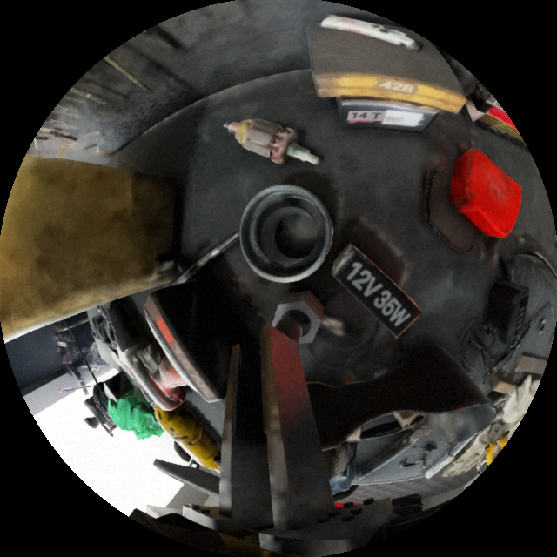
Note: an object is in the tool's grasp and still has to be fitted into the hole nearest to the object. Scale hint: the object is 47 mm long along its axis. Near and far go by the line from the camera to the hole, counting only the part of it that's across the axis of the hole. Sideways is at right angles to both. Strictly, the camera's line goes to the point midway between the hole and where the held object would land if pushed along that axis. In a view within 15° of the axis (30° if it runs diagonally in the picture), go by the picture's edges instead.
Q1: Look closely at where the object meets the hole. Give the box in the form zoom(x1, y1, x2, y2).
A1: zoom(240, 270, 340, 370)
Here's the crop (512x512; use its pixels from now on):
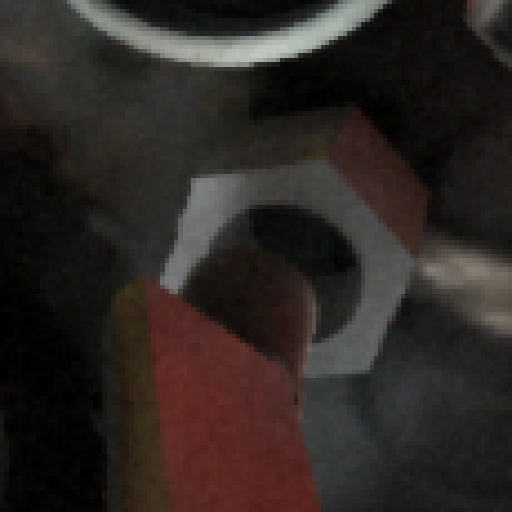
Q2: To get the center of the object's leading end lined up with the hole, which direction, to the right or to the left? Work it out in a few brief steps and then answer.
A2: Leading end at [248, 306], hole at [283, 277]
Gap along the axis ≈ 10.1 mm
Pushed straight in, it lands at [264, 278]
Its miss has a component of 16.3 px to the left
Scale that way ≈ 6.61 px/mm
Offset = 16.3 / 6.61 = 2.5 mm
=> Right
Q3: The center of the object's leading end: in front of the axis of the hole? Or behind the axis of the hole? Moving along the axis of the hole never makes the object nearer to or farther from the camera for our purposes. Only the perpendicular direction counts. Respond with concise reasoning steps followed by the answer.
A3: Leading end at [248, 306], hole at [283, 277]
Gap along the axis ≈ 10.1 mm
Pushed straight in, it lands at [264, 278]
Its miss has a component of 9.0 px away from the viewer
Scale that way ≈ 5.91 px/mm
Offset = 9.0 / 5.91 = 1.5 mm
=> Behind
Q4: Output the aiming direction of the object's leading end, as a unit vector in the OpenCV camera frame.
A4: [0.24, -0.27, 0.93]
